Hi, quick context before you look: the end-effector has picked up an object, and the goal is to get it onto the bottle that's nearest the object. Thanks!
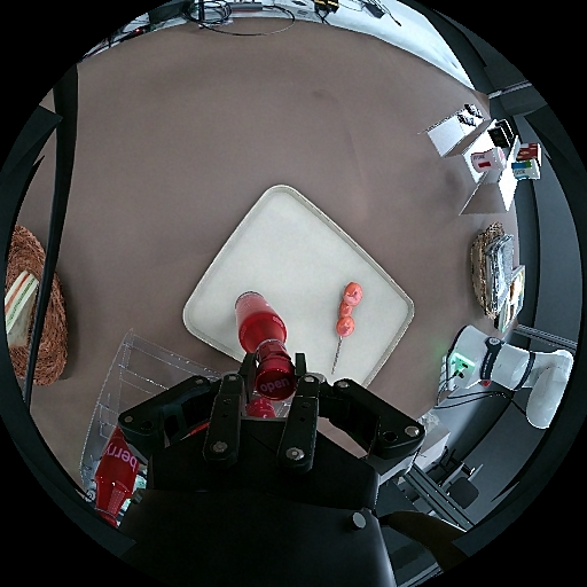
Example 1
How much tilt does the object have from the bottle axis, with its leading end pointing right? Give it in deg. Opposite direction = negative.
+14.0
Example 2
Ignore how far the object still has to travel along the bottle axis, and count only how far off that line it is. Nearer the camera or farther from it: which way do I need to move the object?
Nearer the camera.
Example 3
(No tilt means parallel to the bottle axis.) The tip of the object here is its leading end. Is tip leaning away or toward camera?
away
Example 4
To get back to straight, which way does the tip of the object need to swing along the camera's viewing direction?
Toward the camera
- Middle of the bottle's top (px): [276, 364]
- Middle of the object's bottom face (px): [276, 373]
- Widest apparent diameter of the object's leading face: 40 px
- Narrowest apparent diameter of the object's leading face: 34 px
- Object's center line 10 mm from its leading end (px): [275, 380]
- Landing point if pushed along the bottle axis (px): [275, 370]
